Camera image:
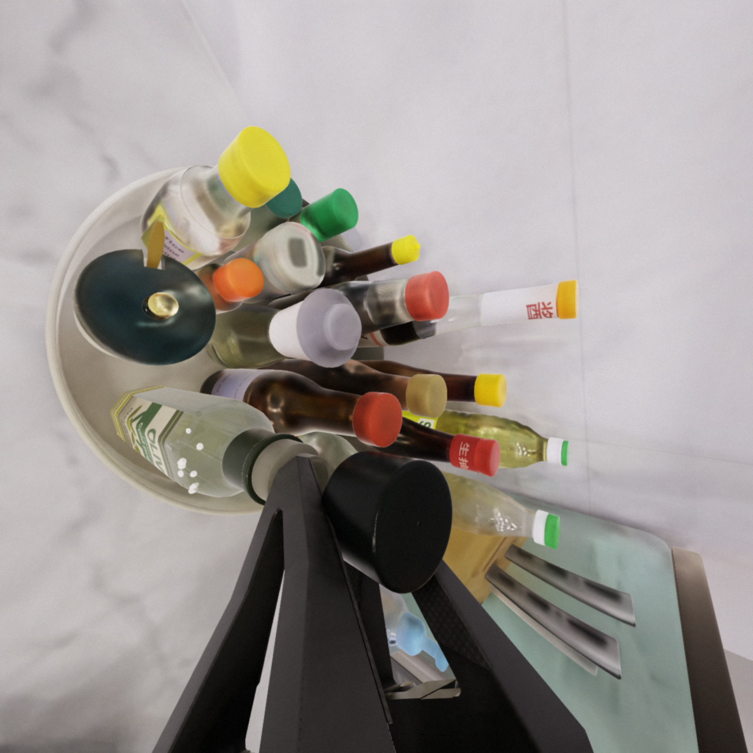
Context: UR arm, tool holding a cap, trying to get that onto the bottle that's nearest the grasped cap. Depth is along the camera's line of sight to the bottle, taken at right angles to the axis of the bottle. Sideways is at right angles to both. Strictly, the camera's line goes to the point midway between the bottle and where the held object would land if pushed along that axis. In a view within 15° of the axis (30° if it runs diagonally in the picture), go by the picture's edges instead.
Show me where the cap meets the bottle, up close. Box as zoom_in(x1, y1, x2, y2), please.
zoom_in(260, 390, 480, 610)
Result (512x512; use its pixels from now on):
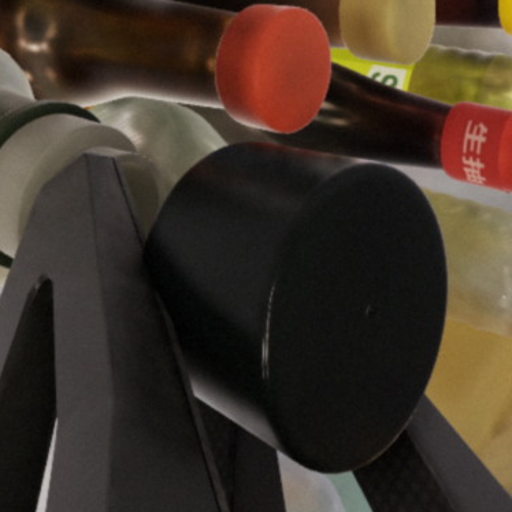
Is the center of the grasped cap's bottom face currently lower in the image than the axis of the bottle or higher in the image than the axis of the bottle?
higher
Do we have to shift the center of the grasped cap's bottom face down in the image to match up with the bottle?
yes
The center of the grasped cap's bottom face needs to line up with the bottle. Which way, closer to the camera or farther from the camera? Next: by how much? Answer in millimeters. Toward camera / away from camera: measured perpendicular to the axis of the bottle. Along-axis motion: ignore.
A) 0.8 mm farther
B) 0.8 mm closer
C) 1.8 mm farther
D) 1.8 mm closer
C
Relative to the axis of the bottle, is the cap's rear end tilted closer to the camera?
yes
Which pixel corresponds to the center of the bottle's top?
(120, 215)
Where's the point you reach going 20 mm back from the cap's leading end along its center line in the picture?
(356, 305)
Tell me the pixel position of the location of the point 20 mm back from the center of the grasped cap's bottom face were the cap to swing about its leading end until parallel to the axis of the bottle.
(370, 317)
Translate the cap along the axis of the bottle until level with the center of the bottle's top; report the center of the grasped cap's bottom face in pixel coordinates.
(114, 208)
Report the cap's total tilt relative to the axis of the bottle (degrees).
10°
